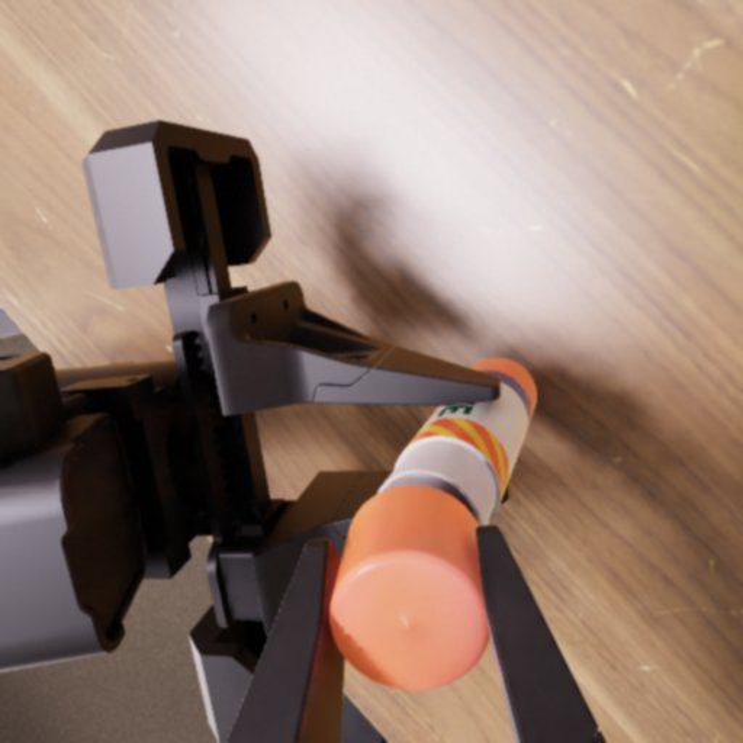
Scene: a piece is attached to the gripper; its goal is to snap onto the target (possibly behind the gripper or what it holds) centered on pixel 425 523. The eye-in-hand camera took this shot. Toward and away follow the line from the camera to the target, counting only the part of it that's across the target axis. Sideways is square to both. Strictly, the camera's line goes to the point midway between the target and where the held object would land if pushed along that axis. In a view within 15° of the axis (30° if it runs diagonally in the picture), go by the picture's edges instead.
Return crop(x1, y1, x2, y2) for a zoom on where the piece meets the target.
crop(260, 410, 540, 690)
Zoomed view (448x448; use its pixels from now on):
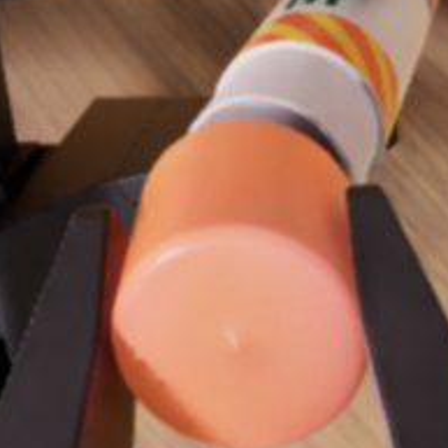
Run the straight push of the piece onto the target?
No. Tilt the piece's back end 13° to the left and 7° away from the viewer, pivoting on its leading end. Then slide it straight on.
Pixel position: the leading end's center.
[247, 218]
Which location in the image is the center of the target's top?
[264, 180]
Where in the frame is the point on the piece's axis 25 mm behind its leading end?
[238, 348]
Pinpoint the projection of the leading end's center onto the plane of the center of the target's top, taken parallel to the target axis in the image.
[268, 181]
